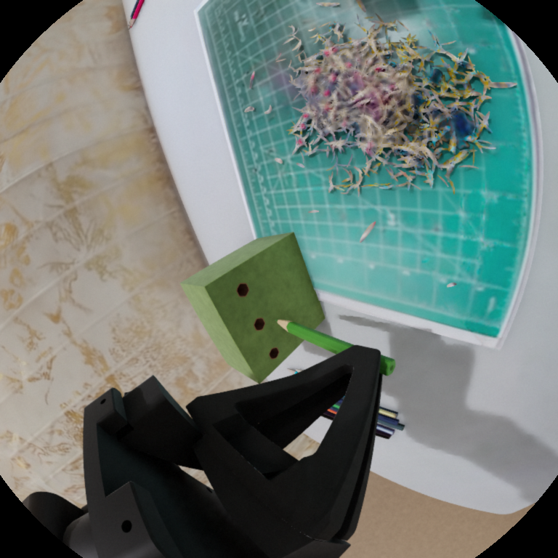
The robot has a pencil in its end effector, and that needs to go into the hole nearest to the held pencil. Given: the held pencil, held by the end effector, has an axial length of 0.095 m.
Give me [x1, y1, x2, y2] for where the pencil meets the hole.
[230, 280, 330, 380]
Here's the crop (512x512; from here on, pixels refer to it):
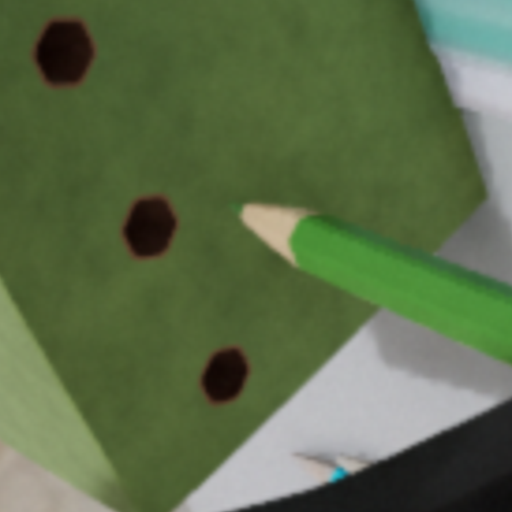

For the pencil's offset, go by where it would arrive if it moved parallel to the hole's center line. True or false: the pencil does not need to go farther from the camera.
True

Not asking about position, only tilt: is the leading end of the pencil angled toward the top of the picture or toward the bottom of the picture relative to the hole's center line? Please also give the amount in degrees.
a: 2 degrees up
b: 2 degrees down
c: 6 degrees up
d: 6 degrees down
c

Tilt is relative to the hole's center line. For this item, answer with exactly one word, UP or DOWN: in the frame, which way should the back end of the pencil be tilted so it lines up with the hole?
UP

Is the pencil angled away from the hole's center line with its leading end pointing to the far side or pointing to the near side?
far side

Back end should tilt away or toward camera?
away

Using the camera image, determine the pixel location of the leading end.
(230, 204)

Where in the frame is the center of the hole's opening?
(150, 227)

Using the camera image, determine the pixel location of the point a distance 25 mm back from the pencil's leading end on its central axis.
(336, 250)

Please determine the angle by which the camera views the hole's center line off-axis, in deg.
38

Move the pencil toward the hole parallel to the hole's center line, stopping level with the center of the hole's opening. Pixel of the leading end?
(194, 195)
